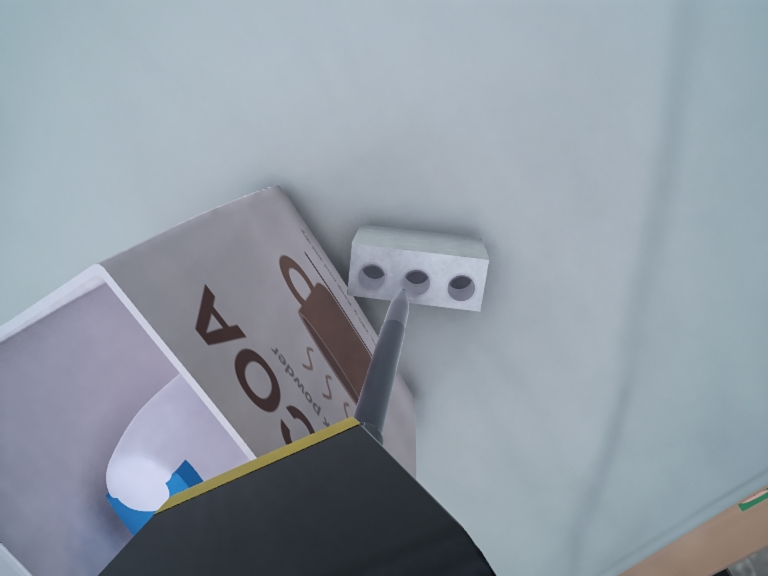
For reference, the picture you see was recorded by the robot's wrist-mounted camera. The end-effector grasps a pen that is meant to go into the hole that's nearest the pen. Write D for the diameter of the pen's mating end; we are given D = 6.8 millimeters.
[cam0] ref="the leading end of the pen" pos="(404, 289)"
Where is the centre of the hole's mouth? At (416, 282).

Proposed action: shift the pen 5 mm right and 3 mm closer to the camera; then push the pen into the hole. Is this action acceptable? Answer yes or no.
No. Swing the pen's rear end 3° right and 3° closer to the camera, pivoting on its leading end. Then make that move, and guide it straight in.
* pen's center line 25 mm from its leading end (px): (398, 311)
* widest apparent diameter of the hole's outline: 28 px
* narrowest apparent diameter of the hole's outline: 26 px
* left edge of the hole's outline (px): (402, 281)
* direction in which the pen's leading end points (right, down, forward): [0.13, -0.35, 0.93]
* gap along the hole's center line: 1 mm
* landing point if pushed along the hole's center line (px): (404, 288)
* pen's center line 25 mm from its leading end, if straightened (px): (401, 309)
